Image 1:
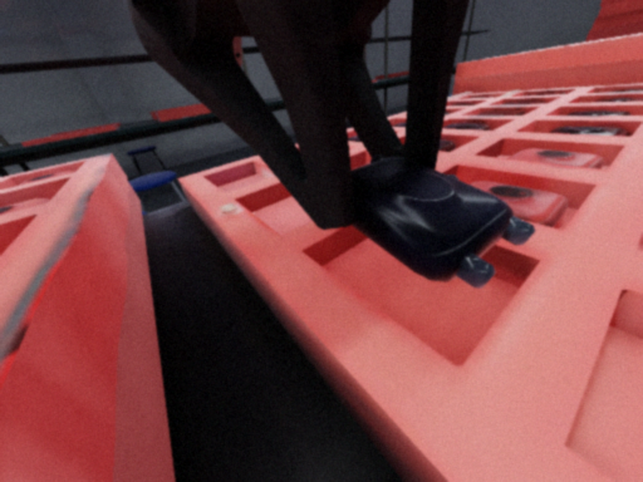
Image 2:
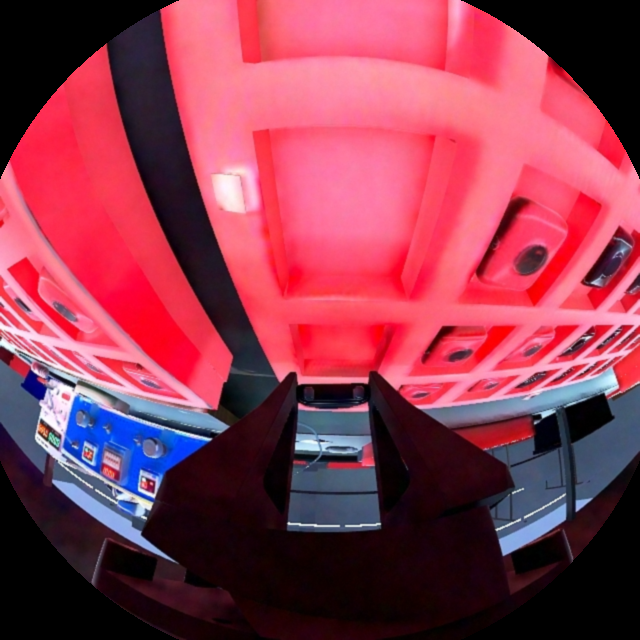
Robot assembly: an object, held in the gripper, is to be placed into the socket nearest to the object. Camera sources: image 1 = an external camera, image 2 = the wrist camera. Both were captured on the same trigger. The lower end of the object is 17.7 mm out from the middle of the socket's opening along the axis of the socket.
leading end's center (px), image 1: (408, 217)
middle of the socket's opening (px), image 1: (405, 255)
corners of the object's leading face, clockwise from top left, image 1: (317, 203), (391, 173), (509, 232), (439, 296)
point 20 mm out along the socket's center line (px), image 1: (410, 202)
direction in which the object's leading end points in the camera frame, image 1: [-0.03, 0.73, 0.68]
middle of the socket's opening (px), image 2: (340, 355)
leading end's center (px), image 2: (332, 388)
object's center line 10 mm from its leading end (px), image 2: (332, 407)
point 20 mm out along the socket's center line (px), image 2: (340, 391)
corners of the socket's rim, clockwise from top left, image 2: (287, 322), (398, 324), (375, 377), (301, 375)
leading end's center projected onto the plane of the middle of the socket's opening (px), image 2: (333, 357)
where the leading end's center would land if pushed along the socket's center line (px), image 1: (404, 264)
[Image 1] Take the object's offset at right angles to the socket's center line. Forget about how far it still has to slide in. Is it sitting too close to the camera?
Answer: Yes
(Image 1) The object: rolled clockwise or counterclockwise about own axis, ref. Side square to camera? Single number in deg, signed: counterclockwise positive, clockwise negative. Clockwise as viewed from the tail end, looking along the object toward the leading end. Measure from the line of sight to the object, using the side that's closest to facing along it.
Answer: -26
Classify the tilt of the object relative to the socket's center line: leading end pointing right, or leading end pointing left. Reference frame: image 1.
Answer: left
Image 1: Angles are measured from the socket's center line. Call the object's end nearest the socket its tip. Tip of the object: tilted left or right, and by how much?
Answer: Left by 12°
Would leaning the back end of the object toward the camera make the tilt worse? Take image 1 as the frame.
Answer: Yes
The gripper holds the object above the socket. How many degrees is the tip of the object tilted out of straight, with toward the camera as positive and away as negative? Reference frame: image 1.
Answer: -5°
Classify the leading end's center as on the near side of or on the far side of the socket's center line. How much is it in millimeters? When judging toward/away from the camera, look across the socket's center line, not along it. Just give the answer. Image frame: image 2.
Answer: 2.3 mm to the far side
